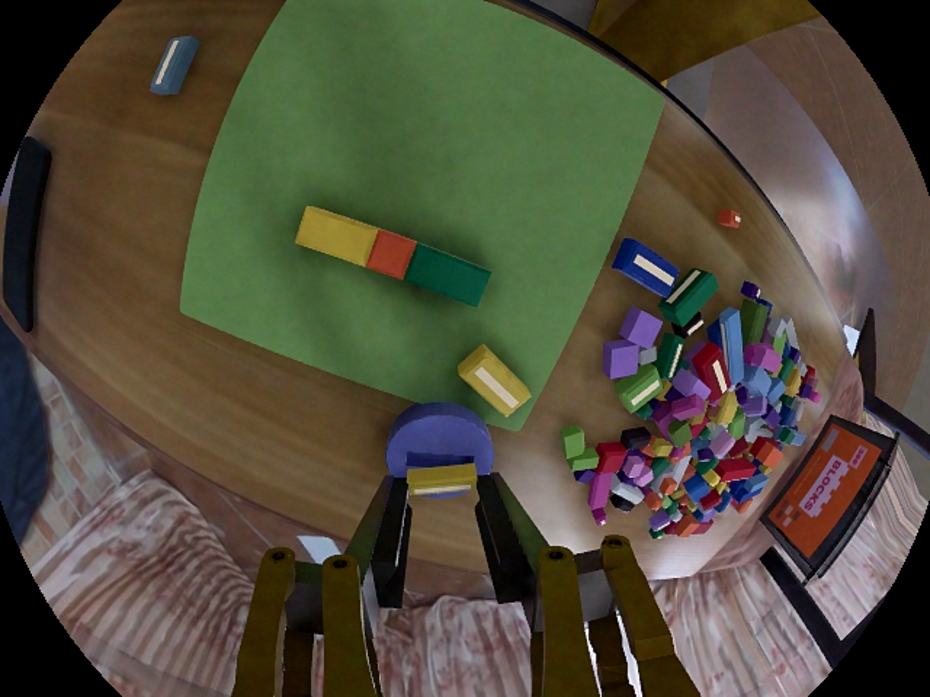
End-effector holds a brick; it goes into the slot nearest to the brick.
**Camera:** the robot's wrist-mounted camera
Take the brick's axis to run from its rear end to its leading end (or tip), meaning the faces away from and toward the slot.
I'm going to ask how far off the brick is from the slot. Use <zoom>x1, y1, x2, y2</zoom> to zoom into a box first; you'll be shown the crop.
<zoom>370, 400, 520, 550</zoom>
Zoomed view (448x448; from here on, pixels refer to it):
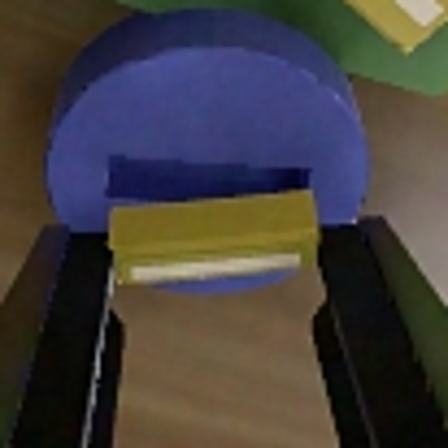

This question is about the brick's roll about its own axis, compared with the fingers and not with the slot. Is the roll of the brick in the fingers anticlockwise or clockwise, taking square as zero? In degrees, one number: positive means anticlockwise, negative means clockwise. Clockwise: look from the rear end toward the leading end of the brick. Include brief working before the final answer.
Across its leading end, its midline runs from (115, 225) to (313, 207)
Square in the fingers, that would run from (114, 219) to (313, 214)
So it's rolled about 5° anticlockwise
So: 5

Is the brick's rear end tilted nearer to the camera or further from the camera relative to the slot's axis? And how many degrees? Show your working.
Leading end at (214, 217)
10 mm back along its center line: (215, 259)
If it were straight, that would be at (216, 259)
The difference has a component of 0.9 px nearer to the camera
At about 4.58 px/mm, that's 0.9 / 4.58 = 0.2 mm
Its rear end leans asin(0.2 / 10) = 1° that way, so its leading end points further from the camera
So: Nearer, 1°

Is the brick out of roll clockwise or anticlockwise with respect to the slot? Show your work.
Across its leading end, its midline runs from (115, 225) to (313, 207)
Matched to the slot, that would run from (114, 210) to (312, 222)
So it's rolled about 12° anticlockwise
So: Anticlockwise

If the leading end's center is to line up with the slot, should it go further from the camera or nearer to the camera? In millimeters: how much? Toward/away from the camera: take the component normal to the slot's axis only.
Nearer, 2.2 mm

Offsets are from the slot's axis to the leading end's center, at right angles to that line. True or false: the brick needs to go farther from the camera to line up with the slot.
False
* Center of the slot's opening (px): (207, 184)
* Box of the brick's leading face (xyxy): [111, 189, 314, 243]
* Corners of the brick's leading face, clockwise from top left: (111, 207), (312, 189), (314, 225), (119, 243)
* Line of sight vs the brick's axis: 40°
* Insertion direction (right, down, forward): [-0.09, -0.35, 0.93]
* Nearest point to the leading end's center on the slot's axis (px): (208, 208)
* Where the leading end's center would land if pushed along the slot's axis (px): (212, 194)
